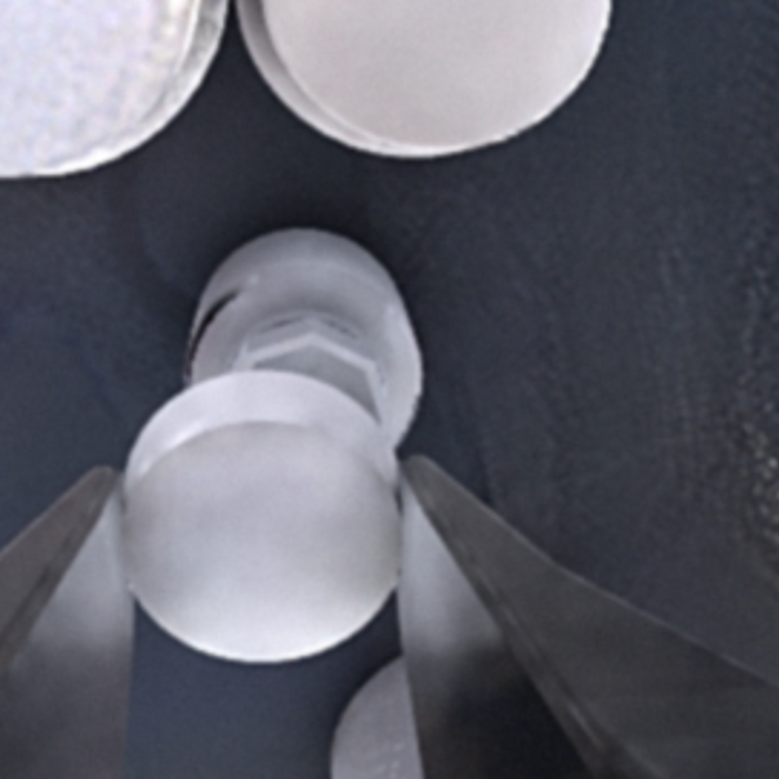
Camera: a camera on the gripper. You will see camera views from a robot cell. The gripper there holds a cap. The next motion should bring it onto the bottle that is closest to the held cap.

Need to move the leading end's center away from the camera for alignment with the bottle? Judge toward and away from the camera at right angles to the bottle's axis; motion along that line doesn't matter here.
yes
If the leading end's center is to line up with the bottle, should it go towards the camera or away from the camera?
away
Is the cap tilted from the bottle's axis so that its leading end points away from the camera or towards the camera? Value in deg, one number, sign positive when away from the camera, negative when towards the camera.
-8
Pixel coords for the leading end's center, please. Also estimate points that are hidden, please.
(262, 488)
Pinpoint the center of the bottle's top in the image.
(306, 418)
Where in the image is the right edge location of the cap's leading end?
(399, 482)
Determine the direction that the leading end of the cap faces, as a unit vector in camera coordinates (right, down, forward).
[-0.03, -0.51, 0.86]
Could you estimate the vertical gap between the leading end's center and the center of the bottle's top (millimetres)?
34.4 mm
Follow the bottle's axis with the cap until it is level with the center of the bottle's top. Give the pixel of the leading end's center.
(262, 381)
